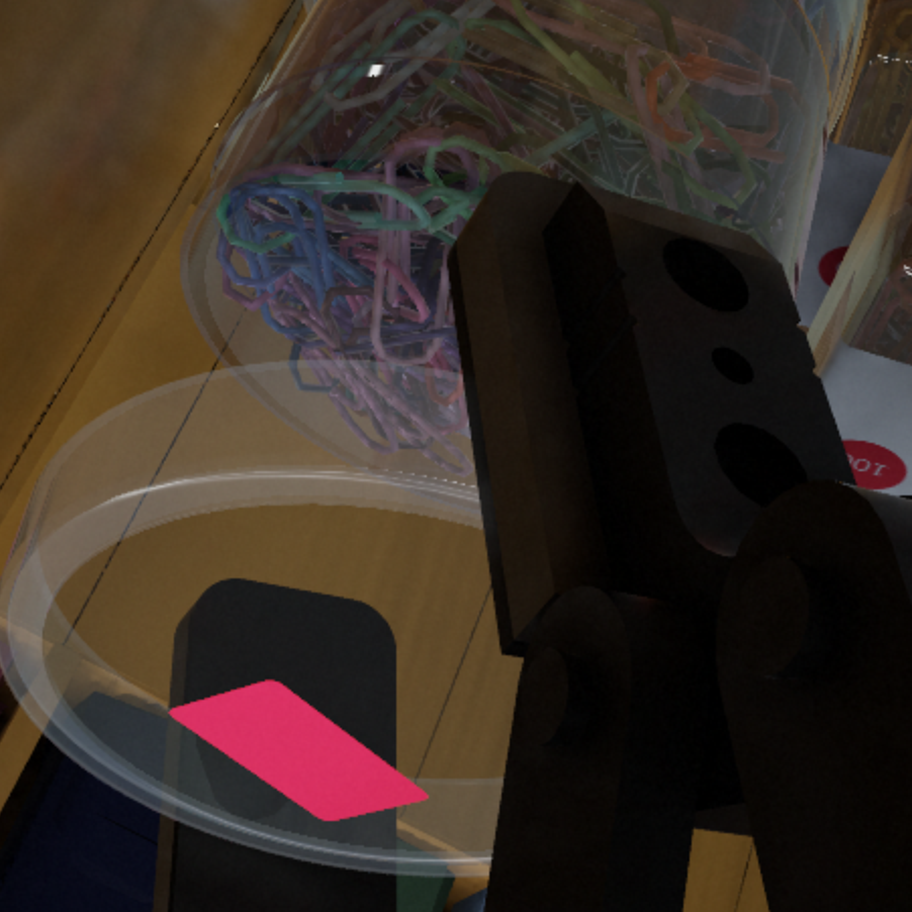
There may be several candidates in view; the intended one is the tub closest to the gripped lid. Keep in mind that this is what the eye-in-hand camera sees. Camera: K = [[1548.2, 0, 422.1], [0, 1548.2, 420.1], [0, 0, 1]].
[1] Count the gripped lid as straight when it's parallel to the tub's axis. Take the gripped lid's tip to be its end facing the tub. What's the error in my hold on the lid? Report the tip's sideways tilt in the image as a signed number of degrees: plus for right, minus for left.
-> -10.2°

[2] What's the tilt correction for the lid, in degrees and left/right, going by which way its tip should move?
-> 10.2° right

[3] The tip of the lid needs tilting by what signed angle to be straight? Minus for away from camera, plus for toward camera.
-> +11.6°

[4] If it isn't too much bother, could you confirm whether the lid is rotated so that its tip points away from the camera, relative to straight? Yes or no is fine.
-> Yes

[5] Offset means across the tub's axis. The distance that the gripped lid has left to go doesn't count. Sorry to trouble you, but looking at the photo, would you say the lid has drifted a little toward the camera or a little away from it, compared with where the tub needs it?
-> toward

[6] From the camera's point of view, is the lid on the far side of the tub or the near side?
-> The near side

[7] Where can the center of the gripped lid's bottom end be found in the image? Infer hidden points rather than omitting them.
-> (387, 607)

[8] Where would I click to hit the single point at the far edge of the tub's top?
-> (414, 485)

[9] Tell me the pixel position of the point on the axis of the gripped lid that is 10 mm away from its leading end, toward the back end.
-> (370, 713)

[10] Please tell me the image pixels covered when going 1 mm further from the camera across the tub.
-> 5.5

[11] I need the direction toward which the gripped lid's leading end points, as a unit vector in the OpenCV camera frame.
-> [0.11, -0.75, 0.65]

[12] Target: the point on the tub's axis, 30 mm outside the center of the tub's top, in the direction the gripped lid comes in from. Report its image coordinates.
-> (350, 645)

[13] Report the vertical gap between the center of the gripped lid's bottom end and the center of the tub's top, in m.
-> 0.0283

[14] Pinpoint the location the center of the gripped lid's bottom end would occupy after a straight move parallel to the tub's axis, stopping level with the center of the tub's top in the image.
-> (489, 339)

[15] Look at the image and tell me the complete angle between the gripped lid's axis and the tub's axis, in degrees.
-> 15.4
